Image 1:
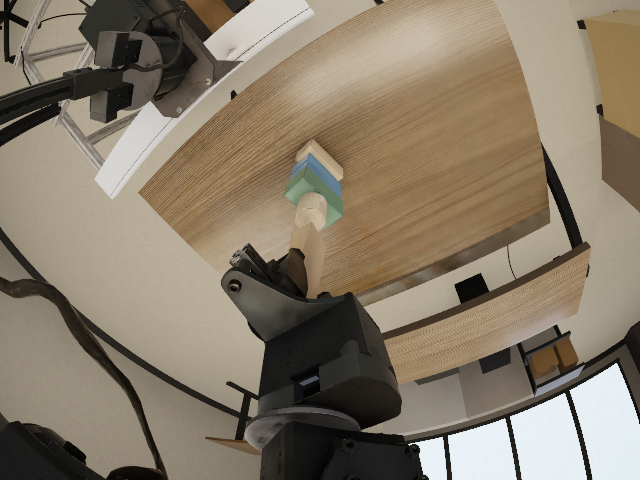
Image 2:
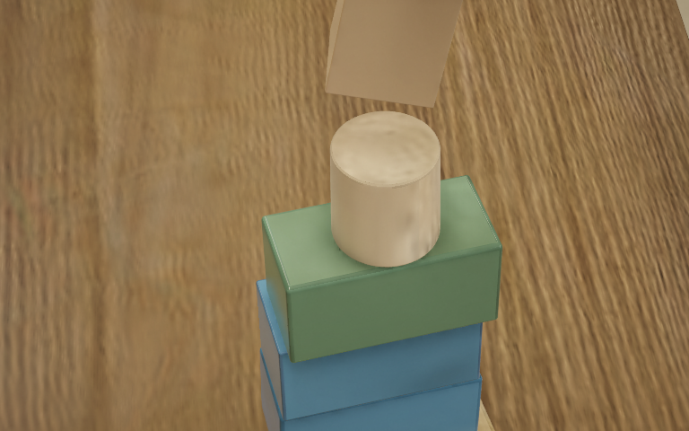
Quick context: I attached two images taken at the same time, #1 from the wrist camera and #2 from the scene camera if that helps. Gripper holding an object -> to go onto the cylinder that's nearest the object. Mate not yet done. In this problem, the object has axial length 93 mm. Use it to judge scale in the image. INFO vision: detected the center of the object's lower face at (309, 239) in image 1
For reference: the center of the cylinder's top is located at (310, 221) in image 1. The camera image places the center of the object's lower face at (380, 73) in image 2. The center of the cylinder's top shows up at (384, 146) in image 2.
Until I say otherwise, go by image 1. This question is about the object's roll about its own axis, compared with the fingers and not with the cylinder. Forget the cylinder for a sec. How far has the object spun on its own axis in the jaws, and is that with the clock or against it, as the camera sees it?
7.9 degrees with the clock
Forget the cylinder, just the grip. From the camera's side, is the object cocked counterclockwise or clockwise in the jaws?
clockwise
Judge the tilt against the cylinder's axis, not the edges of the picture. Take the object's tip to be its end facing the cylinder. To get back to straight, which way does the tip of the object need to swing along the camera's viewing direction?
Toward the camera
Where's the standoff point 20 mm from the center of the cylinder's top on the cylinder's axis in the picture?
(308, 234)
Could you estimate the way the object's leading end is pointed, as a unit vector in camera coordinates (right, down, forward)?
[0.02, -0.43, 0.90]
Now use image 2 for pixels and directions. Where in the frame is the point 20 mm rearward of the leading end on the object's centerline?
(394, 19)
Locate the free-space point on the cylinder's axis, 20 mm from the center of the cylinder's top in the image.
(384, 88)
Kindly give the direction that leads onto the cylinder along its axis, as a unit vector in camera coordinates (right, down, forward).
[0.02, 0.71, 0.71]
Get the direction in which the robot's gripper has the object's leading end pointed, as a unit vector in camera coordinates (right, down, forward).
[-0.16, 0.59, 0.79]
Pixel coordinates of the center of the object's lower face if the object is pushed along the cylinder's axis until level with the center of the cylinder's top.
(381, 151)
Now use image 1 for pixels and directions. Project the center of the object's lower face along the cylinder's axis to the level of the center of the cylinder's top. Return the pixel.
(312, 221)
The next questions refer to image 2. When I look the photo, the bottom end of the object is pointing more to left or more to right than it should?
left
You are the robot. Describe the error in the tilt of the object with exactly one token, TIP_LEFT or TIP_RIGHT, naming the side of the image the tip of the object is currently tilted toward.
TIP_LEFT
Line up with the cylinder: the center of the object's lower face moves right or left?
right
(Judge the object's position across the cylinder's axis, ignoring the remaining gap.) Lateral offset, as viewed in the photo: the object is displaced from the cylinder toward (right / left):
Left
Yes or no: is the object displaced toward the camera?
Yes
